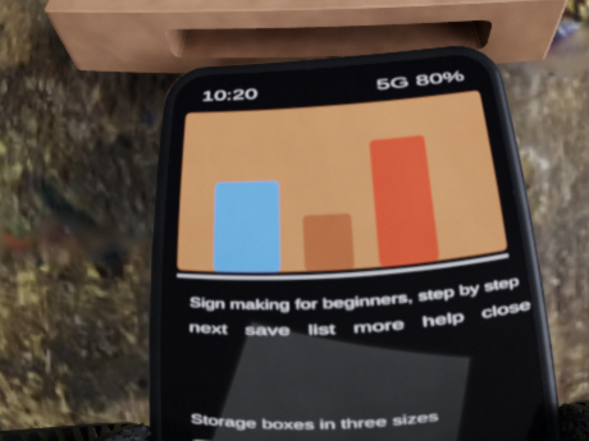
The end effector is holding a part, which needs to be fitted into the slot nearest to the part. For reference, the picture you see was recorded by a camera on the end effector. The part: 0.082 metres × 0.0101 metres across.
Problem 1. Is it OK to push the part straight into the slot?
Not yet. Tilt the part's rear end 10° closer to the camera, pivoting on its leading end. Turn it 4° clockwise, as seen from its rear end. Shift the part 1.6 mm closer to the camera. Then push it straight in.
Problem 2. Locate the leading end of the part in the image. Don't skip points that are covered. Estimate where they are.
[329, 64]
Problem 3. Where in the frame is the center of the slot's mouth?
[328, 42]
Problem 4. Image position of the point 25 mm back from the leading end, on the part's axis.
[335, 160]
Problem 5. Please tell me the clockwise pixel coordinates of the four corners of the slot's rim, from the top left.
[162, 28], [493, 19], [485, 48], [173, 57]
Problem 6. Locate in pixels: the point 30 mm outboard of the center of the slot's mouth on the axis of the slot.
[329, 146]
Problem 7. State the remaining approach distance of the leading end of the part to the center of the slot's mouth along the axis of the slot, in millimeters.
5.8 mm
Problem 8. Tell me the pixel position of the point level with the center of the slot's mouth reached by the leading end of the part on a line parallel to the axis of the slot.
[329, 45]
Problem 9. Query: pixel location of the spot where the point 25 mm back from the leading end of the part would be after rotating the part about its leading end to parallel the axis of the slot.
[331, 153]
